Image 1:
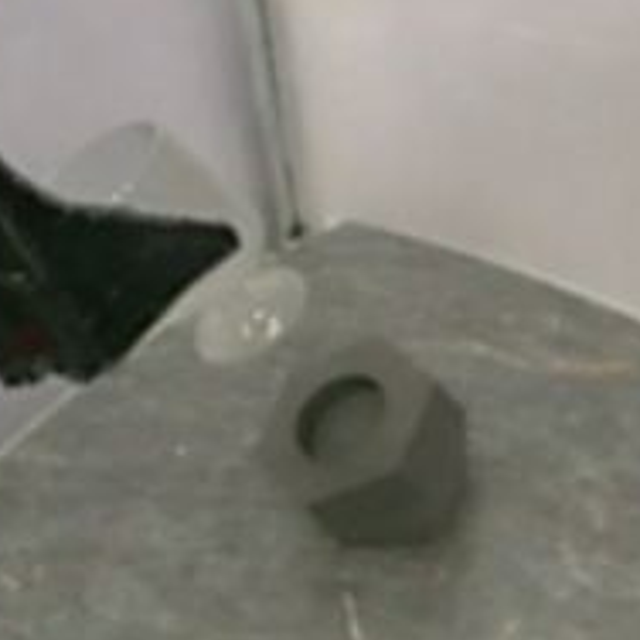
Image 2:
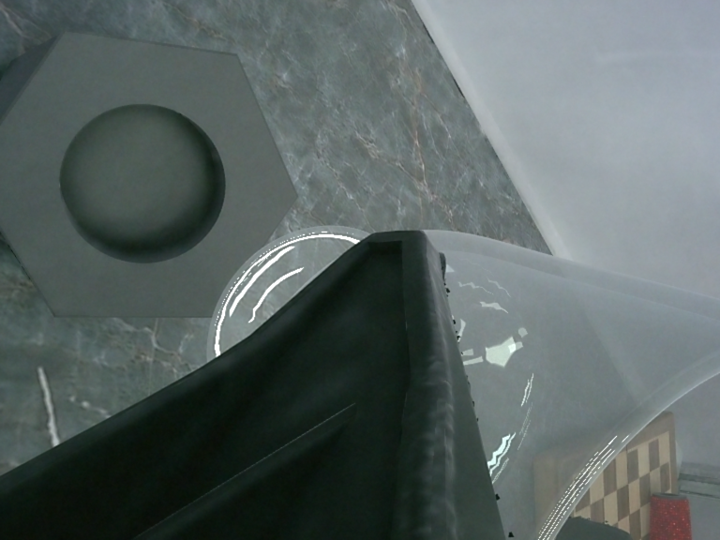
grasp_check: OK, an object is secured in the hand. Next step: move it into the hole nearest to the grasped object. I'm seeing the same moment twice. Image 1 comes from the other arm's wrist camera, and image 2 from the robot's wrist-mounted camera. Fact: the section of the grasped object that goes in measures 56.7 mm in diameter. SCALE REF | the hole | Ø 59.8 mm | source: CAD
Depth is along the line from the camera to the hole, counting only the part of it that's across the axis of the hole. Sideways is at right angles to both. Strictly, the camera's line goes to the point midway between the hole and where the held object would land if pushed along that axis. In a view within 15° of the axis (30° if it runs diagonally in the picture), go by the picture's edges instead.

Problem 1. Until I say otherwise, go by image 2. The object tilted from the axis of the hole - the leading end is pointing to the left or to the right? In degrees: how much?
3.4° left

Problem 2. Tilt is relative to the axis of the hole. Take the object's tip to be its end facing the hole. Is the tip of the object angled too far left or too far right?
Too far left

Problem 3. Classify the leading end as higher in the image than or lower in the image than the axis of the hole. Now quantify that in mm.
19.5 mm lower

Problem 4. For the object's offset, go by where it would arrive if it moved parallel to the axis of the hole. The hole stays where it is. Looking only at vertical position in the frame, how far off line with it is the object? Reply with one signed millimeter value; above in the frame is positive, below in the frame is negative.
-19.5 mm

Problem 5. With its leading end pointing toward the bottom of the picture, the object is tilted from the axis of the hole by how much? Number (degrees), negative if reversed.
3.8
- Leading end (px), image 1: (252, 317)
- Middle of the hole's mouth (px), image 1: (338, 416)
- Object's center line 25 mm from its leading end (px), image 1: (220, 289)
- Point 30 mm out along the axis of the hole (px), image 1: (309, 395)
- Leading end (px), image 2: (320, 340)
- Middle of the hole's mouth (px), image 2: (145, 185)
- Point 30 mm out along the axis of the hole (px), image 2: (155, 200)
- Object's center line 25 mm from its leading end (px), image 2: (365, 373)
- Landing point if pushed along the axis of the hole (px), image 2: (218, 230)
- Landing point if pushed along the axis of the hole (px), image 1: (386, 419)

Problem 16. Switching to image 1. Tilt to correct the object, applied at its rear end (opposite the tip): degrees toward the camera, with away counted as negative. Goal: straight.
2.0°

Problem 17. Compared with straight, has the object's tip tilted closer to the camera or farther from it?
Closer to the camera.
